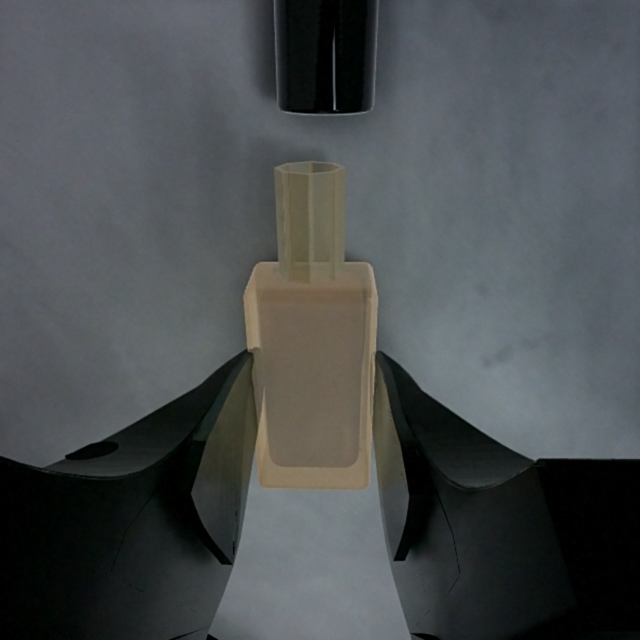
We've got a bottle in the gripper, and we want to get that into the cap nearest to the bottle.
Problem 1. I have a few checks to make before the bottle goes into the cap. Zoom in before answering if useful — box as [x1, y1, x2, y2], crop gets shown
[190, 80, 500, 390]
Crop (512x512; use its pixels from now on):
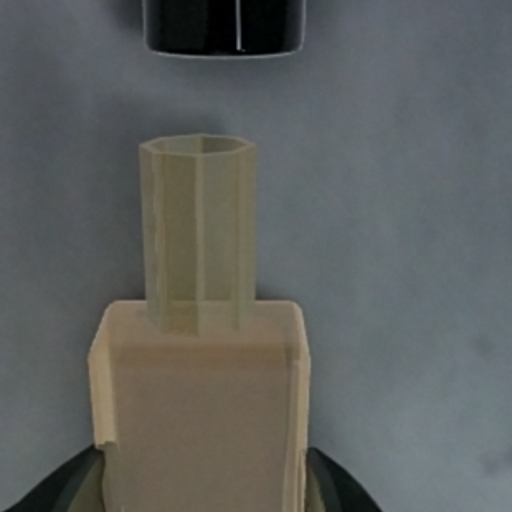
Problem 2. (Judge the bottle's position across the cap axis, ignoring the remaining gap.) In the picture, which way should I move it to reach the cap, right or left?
right
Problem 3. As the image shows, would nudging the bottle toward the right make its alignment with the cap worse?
No
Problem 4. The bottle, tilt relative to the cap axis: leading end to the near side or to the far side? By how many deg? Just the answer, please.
Far side, 0.6 degrees
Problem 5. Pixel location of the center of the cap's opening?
(223, 50)
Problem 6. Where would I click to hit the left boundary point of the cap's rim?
(156, 50)
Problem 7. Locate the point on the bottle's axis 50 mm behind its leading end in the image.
(203, 448)
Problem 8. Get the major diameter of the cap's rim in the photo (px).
134 px
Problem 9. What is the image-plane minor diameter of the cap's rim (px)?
14 px
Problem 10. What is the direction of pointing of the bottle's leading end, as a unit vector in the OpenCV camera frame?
[-0.01, -0.89, -0.45]
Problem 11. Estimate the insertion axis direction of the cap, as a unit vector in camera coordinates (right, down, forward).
[0.00, -0.89, -0.46]
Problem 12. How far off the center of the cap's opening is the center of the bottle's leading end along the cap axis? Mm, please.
12.5 mm
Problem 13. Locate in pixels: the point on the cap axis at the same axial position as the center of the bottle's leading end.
(223, 145)
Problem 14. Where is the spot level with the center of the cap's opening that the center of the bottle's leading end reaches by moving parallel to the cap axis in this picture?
(197, 50)
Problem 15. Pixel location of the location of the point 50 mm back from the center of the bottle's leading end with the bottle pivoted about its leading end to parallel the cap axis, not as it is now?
(200, 447)
